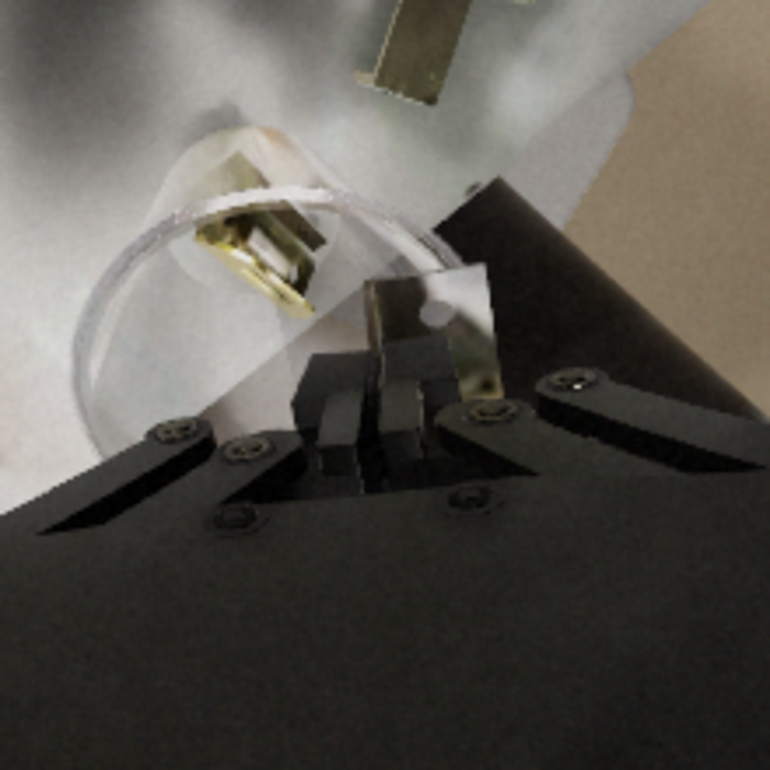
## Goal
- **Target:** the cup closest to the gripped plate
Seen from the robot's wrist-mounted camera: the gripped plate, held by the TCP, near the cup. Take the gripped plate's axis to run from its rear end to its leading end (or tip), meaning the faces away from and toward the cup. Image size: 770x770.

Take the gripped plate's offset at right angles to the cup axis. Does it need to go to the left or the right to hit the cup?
left
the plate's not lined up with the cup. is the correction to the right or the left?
to the left
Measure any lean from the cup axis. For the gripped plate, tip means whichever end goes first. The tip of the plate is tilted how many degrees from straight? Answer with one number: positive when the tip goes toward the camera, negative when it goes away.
-12.1°
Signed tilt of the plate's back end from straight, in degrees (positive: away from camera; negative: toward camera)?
-12.1°
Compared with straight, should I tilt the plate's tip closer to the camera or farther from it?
Closer to the camera.
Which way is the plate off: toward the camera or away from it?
Toward the camera, 1.4 mm.
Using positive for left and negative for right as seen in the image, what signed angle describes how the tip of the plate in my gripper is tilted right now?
-11.7°
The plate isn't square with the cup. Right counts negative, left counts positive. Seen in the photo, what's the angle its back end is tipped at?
11.7°
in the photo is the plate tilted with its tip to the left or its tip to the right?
right
